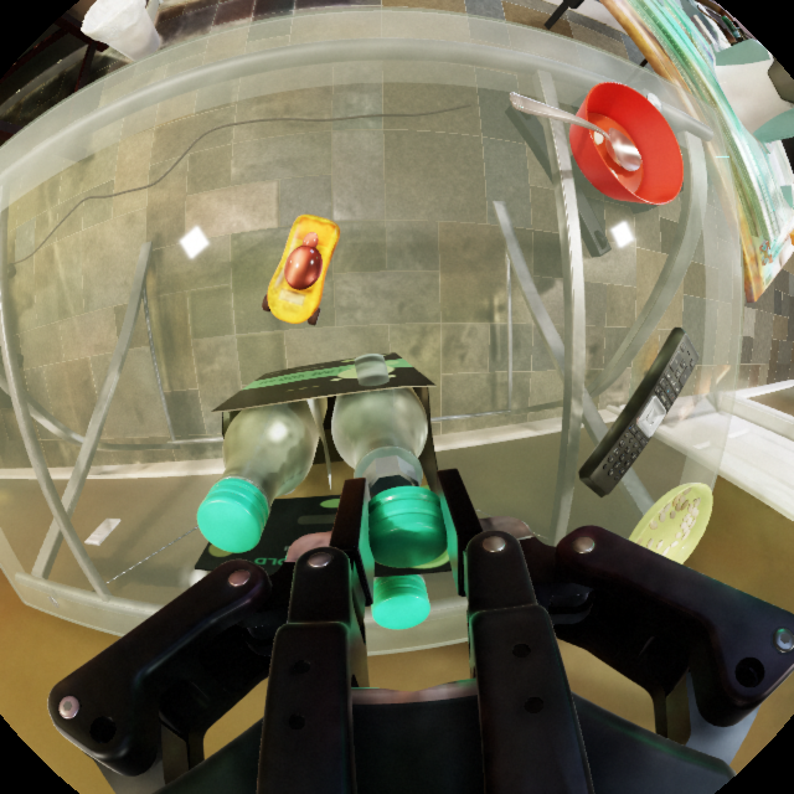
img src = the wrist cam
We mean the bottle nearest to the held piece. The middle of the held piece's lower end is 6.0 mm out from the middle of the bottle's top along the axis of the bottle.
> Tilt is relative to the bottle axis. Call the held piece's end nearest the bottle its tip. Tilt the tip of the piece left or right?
Left
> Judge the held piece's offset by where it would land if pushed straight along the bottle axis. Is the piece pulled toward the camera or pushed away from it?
pushed
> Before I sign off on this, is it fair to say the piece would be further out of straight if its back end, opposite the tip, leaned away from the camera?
Yes
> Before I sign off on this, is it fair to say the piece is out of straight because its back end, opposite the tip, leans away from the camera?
Yes
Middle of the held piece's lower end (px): (403, 510)
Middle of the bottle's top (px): (392, 496)
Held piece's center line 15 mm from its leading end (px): (408, 549)
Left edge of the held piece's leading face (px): (365, 515)
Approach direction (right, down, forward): [-0.11, -0.27, 0.96]
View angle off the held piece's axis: 53.7 deg
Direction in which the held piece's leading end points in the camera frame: [-0.09, -0.57, 0.82]
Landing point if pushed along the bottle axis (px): (401, 500)
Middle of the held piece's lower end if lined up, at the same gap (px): (394, 506)
